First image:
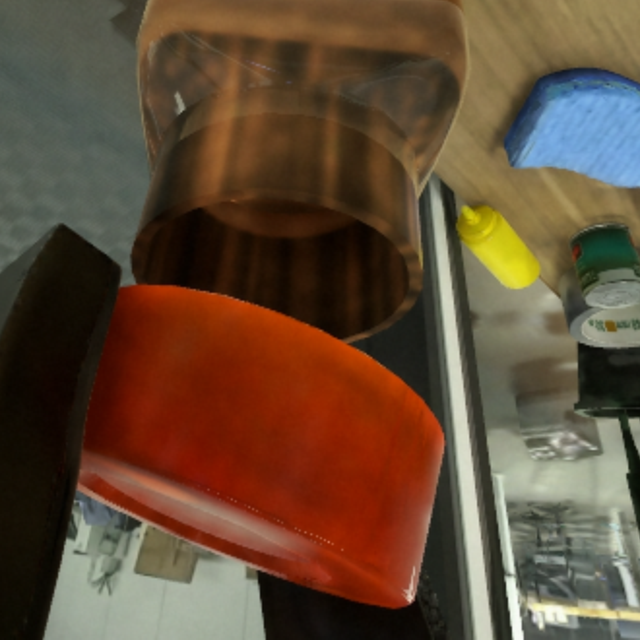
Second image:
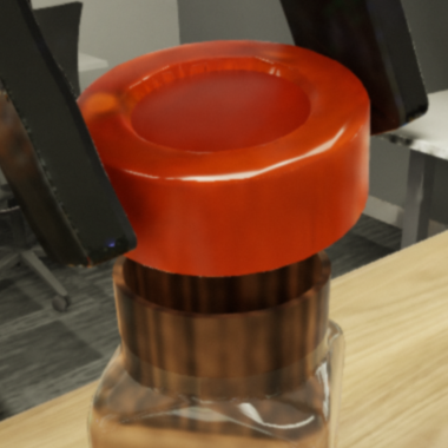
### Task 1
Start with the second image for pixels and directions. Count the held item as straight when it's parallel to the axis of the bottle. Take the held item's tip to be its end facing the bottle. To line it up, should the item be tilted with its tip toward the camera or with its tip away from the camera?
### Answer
Tilt it 13° with its tip toward the camera.
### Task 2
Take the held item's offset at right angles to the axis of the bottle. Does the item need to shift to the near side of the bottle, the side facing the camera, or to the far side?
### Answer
far
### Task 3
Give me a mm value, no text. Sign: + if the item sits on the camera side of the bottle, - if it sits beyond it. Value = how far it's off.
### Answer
2
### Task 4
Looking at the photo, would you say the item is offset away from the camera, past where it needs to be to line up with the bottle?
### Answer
No
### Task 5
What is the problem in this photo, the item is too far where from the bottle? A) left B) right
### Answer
B
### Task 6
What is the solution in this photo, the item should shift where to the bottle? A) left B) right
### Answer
A
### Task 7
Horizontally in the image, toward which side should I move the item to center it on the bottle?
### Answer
The left.
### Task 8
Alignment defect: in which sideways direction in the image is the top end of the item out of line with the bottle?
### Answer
Left
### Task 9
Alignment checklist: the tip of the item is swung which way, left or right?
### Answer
right
